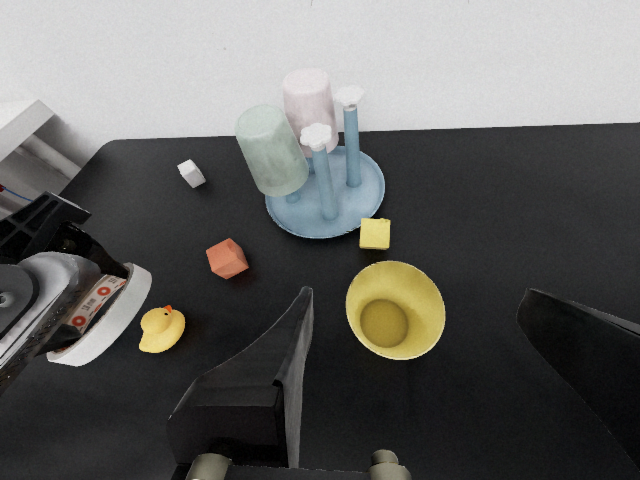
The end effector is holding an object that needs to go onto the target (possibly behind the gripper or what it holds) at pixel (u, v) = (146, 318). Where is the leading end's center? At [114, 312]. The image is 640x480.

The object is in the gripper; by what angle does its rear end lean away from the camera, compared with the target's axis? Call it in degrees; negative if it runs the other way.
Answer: 20

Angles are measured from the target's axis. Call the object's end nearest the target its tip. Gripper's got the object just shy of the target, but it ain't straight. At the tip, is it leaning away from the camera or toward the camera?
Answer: Toward

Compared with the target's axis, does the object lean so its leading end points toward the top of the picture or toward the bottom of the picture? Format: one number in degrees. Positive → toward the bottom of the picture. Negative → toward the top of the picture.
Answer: 7

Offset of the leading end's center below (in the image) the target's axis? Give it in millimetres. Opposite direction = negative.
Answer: 1.2

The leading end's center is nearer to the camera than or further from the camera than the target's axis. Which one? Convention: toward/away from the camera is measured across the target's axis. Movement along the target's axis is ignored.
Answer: nearer

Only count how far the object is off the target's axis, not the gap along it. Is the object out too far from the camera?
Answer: No

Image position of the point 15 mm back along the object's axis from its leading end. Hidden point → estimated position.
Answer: [96, 306]

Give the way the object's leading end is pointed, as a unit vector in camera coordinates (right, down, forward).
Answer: [0.45, 0.59, 0.67]

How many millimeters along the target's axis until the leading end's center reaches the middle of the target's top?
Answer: 39.0 mm

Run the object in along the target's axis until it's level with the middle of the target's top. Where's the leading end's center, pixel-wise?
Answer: [147, 320]

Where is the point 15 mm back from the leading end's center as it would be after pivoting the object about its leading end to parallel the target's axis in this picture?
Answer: [98, 309]
